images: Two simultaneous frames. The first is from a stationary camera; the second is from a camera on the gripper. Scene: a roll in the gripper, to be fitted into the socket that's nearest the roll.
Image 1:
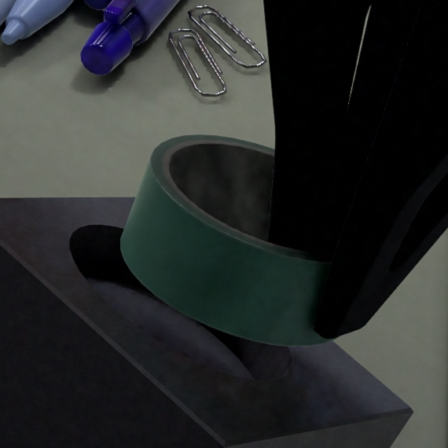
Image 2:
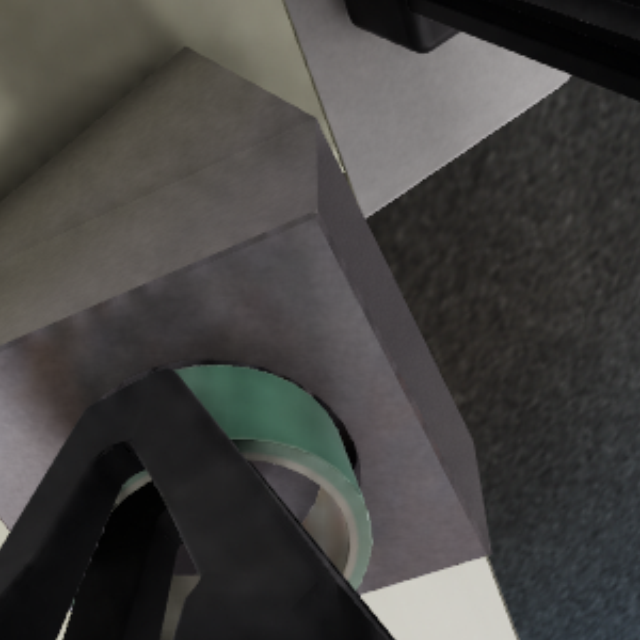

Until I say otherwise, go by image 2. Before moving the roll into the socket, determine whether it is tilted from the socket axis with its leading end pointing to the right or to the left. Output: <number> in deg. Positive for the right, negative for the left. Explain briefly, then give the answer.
Leading end at (200, 484)
10 mm back along its center line: (211, 529)
If it were straight, that would be at (196, 529)
The difference has a component of 14.8 px to the right
At about 7.09 px/mm, that's 14.8 / 7.09 = 2.1 mm
Its tail end leans asin(2.1 / 10) = 12° that way, so its leading end points to the left
=> -12
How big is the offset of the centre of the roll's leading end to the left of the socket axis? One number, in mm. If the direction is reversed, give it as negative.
1.8
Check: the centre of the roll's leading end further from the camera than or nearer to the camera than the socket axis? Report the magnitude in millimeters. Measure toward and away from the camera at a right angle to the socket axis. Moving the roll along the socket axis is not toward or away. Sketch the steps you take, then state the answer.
Image 2: leading end at (200, 484), socket at (212, 481)
Image 1: leading end at (235, 278), socket at (181, 300)
Let g be the gap along the axis, d the offset away from image 2's camera, and s the offset to the right in image 2
s ≈ -1.8 mm
In image 2 it looks 0.6 mm out along the axis: 0.63 g + 0.78 d + 0.01 s = 0.6
In image 1 it looks 8.3 mm out along the axis: 0.94 g + 0.28 d - 0.19 s = 8.3
Solving: g = 10.8 mm, d = -8.0 mm
=> 8.0 mm nearer
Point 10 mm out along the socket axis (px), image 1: (209, 255)
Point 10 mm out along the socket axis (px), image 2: (209, 523)
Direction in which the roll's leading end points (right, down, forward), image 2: [-0.11, -0.62, 0.78]
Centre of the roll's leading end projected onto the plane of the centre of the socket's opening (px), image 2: (205, 440)
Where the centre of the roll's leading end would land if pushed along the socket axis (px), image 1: (204, 328)
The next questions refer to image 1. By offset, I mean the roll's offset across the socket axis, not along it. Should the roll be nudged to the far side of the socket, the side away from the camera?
Yes
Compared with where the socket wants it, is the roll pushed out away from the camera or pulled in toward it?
Pulled in
